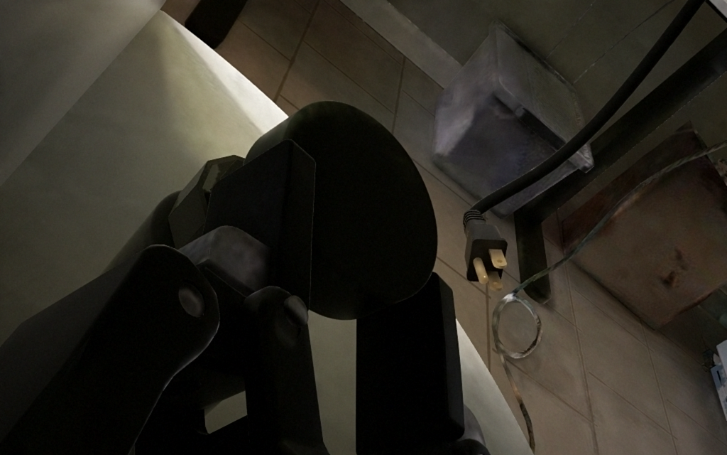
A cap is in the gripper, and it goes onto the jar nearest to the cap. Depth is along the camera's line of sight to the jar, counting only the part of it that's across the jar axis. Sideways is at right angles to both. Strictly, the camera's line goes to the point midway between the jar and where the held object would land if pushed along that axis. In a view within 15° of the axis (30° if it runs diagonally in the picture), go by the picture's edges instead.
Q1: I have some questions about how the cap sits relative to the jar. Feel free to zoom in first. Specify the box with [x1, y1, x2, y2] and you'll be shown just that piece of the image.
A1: [100, 40, 470, 410]
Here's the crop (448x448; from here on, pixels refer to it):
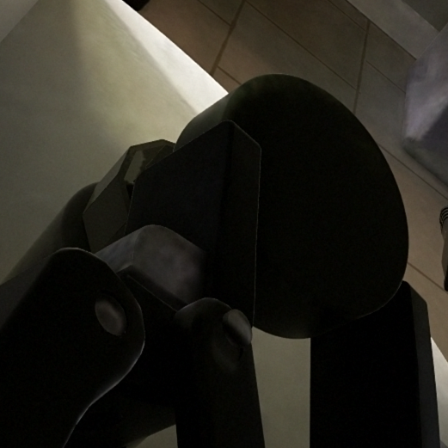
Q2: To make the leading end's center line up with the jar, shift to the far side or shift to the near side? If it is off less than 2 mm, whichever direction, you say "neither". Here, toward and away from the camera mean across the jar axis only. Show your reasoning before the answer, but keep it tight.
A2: Leading end at (267, 220), jar at (207, 219)
Gap along the axis ≈ 10.4 mm
Pushed straight on, it lands at (232, 255)
Its miss has a component of 8.3 px to the near side
Scale that way ≈ 2.98 px/mm
Offset = 8.3 / 2.98 = 2.8 mm
Final answer: Far side
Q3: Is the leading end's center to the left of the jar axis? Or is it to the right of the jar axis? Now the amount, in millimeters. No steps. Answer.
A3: 7.8 mm right
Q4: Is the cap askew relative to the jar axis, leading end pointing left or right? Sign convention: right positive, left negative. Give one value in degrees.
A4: -11
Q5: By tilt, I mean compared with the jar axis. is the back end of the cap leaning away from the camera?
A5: no
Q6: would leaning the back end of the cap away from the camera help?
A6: yes
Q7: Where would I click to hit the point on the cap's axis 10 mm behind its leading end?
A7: (305, 199)
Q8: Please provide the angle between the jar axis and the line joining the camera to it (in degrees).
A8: 57
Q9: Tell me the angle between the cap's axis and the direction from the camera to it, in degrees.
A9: 49
